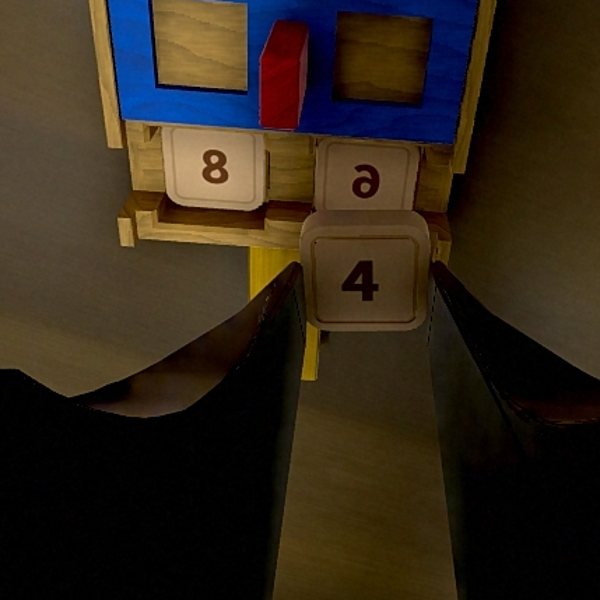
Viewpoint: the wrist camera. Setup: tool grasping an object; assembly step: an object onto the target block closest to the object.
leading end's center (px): [365, 262]
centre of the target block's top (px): [365, 181]
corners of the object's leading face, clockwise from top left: [300, 208], [428, 208], [424, 312], [307, 312]
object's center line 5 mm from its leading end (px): [365, 274]
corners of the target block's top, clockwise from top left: [316, 131], [422, 138], [410, 227], [312, 220]
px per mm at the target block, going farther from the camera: 3.1
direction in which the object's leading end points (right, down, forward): [0.02, -0.47, 0.89]
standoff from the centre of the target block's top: 38 mm
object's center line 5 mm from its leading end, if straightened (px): [365, 276]
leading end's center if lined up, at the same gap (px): [365, 262]
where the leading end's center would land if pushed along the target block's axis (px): [365, 180]
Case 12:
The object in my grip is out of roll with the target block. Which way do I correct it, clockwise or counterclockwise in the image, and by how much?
Clockwise, by 5°.
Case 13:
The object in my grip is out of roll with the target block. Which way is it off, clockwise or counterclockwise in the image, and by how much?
Counterclockwise, by 5°.
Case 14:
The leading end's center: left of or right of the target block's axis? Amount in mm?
0 mm
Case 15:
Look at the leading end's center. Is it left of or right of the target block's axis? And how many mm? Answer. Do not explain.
0 mm
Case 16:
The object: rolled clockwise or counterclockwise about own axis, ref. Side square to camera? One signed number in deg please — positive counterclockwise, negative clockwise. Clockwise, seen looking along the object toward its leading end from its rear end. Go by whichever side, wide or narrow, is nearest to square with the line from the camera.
+1
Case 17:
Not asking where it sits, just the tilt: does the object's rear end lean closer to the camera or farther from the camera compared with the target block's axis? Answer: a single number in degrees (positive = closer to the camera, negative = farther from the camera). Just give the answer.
+4
